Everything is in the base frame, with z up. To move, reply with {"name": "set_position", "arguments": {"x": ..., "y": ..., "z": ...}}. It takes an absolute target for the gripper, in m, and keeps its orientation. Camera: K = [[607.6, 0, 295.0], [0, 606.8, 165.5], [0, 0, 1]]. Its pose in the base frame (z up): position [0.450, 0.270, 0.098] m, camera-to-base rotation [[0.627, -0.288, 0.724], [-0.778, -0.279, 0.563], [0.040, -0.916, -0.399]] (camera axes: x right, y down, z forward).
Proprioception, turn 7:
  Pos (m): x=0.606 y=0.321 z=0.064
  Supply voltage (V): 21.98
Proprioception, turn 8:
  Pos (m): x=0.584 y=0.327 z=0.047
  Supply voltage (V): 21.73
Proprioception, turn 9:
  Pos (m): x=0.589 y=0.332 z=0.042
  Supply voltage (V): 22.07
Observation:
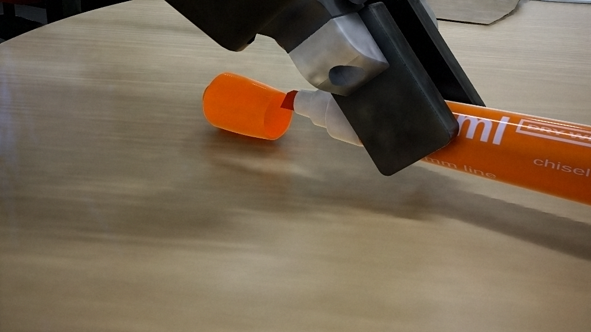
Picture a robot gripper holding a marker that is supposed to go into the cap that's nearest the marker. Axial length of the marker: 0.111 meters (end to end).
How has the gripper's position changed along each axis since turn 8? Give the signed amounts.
x=0.005 y=0.005 z=-0.005
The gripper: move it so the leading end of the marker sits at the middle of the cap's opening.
{"name": "set_position", "arguments": {"x": 0.589, "y": 0.334, "z": 0.037}}
